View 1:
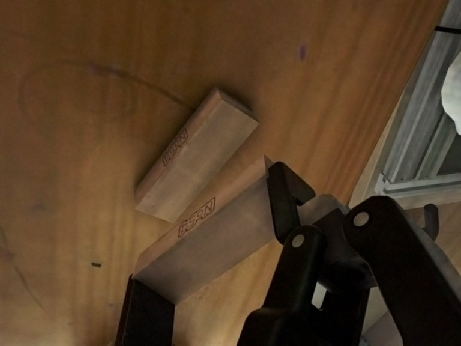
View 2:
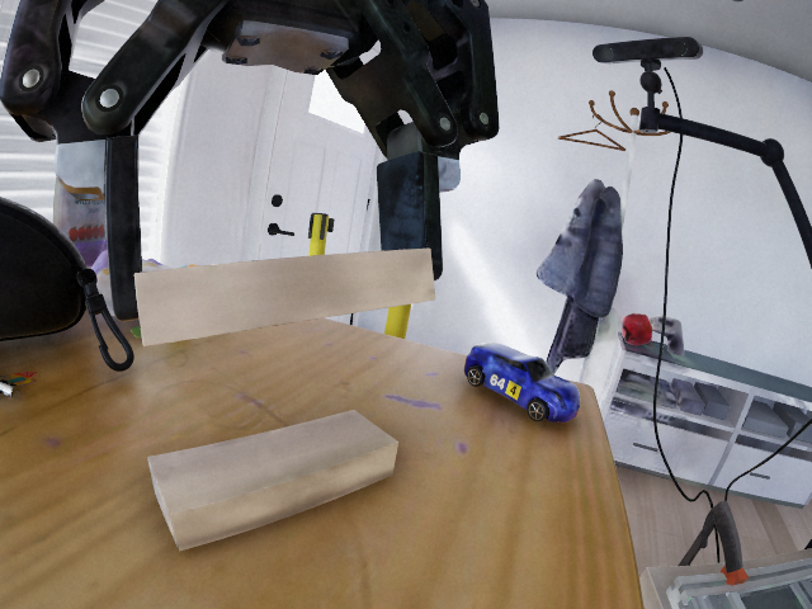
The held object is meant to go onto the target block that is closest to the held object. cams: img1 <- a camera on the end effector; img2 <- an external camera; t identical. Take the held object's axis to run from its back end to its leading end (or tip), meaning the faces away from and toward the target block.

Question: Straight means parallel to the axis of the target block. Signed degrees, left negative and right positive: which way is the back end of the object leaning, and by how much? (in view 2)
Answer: -12°

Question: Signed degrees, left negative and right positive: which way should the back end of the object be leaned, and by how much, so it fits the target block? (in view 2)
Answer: +12°

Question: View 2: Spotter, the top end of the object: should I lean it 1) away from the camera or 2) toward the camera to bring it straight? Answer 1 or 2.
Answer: 2

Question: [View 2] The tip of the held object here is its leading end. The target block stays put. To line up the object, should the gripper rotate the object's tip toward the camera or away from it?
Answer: Rotate the tip 13° away from the camera.

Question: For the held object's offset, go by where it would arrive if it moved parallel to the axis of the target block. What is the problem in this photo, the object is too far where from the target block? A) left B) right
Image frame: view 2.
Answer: B

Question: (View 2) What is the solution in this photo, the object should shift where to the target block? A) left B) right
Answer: A

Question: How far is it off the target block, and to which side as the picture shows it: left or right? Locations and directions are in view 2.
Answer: 2 mm to the right
